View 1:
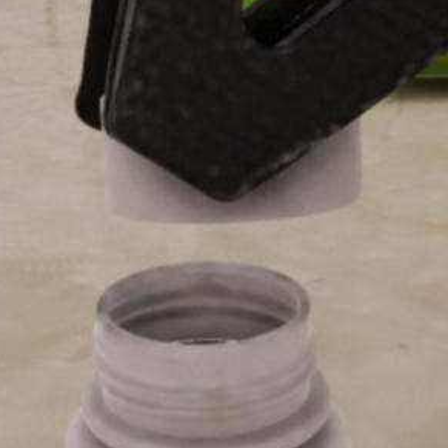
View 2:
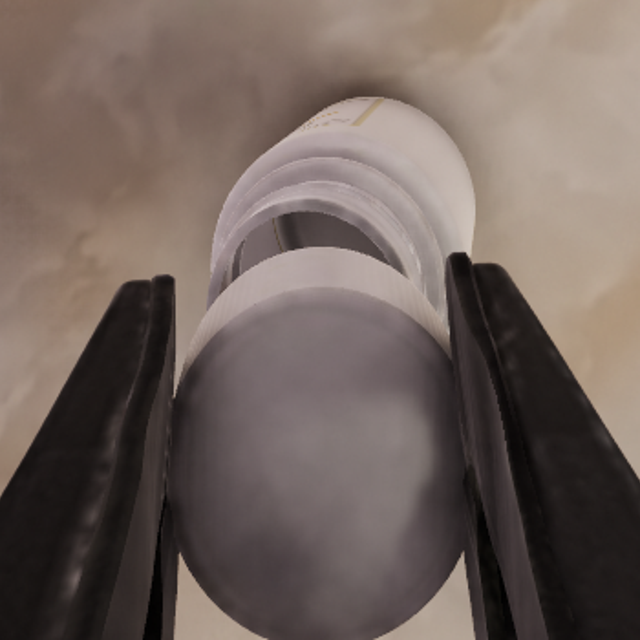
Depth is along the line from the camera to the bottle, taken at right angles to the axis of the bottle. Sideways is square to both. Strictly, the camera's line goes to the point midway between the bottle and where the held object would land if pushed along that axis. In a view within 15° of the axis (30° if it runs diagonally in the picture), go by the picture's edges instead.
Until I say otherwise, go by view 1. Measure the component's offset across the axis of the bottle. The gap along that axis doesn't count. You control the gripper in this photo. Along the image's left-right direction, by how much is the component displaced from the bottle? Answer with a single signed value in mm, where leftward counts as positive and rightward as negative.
-3.7 mm
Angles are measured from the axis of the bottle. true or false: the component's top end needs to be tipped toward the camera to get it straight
true
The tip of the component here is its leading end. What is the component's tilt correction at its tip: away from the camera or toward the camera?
The tip needs 11.0° away from the camera.
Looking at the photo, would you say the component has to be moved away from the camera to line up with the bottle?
No
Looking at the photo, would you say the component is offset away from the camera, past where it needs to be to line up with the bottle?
Yes
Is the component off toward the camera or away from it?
away
